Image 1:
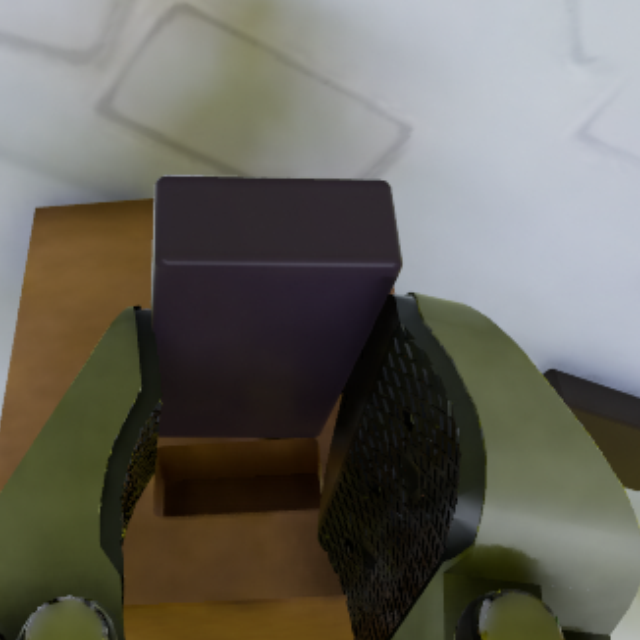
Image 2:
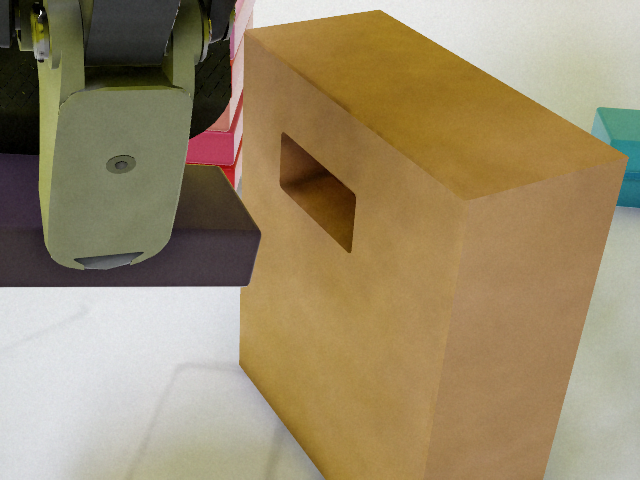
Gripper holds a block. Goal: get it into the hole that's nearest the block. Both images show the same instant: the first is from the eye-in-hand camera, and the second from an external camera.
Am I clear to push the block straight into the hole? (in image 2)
Not yet. Tilt the block's tail end 15° down in the image, pivoting on its leading end. Move the block 2.8 mm up in the image and 2.8 mm toward the camera. Then slide it straight in.
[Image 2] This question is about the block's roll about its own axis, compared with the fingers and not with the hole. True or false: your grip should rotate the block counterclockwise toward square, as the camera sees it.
False
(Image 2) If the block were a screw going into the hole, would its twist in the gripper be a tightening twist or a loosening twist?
It would be a loosening twist of 2 degrees.
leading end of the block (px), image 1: x=233, y=403
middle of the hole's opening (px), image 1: x=237, y=476
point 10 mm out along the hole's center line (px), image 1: x=233, y=448
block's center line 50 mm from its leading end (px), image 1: x=268, y=258
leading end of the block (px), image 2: x=235, y=223
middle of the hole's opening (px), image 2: x=315, y=190
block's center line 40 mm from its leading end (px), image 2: x=33, y=218
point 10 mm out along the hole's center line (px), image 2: x=272, y=200
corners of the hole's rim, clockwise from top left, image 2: x=281, y=129, x=356, y=195, x=351, y=255, x=279, y=186
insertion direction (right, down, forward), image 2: [0.86, -0.23, 0.45]
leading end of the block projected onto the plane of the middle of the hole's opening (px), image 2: x=312, y=204
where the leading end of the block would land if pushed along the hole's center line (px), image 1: x=240, y=457
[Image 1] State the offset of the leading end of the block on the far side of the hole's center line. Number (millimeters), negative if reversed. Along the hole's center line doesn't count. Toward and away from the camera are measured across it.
3.8
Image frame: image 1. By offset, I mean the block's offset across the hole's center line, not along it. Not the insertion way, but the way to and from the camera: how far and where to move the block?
3.8 mm closer to the camera
